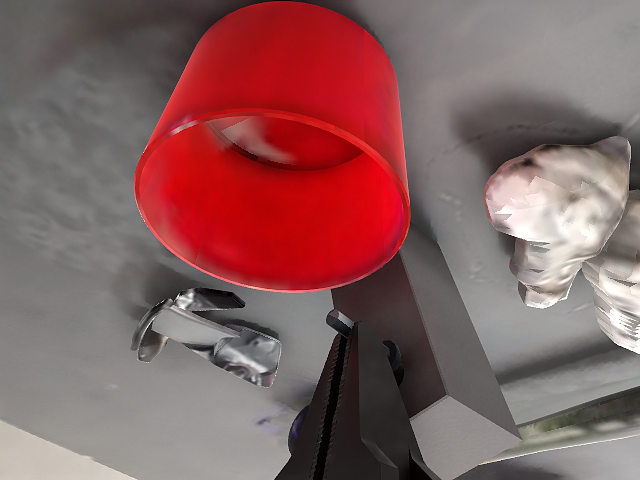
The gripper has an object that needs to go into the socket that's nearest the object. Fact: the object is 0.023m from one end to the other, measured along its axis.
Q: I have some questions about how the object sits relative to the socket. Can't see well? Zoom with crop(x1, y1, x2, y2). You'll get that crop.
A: crop(290, 300, 470, 480)
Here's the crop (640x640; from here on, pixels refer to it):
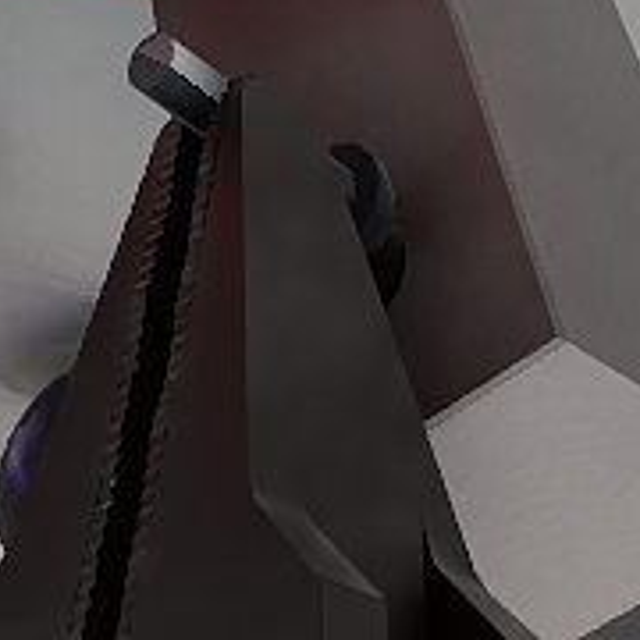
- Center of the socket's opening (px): (358, 270)
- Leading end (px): (369, 221)
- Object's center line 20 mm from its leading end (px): (166, 71)
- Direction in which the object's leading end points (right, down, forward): [0.68, 0.56, 0.48]
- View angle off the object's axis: 48°
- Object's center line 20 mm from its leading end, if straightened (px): (153, 90)
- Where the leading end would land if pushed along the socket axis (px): (383, 229)
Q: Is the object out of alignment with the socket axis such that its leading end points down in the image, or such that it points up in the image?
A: Down
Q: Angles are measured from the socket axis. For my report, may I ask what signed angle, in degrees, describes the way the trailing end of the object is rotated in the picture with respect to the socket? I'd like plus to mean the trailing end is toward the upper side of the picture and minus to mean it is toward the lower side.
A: +4°
